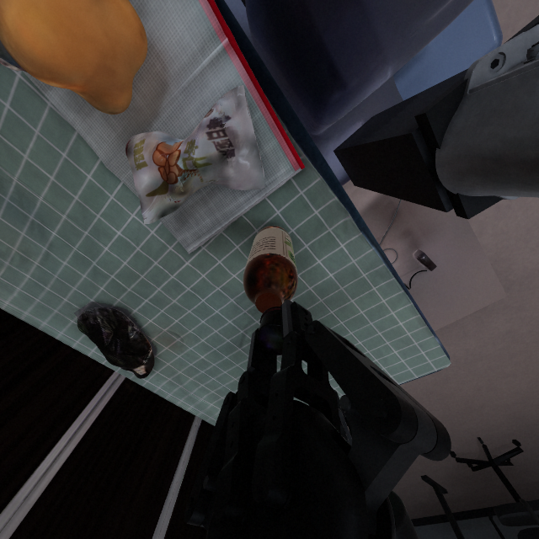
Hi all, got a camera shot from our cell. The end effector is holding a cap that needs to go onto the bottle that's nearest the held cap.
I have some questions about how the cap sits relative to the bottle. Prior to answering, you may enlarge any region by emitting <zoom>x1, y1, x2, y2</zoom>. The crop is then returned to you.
<zoom>220, 280, 320, 380</zoom>
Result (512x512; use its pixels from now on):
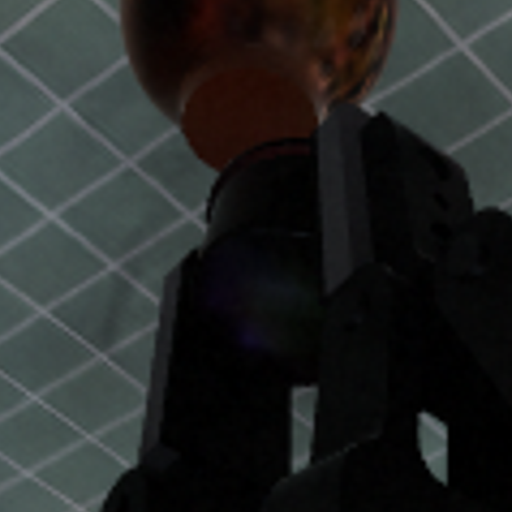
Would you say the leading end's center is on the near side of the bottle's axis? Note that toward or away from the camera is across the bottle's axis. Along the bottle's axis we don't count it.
Yes
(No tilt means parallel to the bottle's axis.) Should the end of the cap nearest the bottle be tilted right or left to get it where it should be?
left
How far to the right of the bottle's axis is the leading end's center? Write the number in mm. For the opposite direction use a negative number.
+10.6
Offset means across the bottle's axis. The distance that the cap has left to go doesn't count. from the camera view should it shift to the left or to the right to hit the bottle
to the left
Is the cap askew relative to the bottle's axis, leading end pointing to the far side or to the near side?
Far side
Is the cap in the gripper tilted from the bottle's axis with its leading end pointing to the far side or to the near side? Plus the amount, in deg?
Far side, 6 degrees
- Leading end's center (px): (307, 223)
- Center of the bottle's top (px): (250, 125)
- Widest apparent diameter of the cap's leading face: 204 px
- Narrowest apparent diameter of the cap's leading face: 163 px
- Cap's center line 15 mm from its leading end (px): (294, 285)
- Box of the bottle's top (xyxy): [181, 68, 318, 178]
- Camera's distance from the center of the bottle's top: 19.6 cm
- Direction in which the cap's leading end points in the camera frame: [0.18, -0.38, 0.91]
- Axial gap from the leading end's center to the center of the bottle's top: 28.7 mm
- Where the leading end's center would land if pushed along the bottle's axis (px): (306, 115)
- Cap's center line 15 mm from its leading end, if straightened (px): (307, 293)
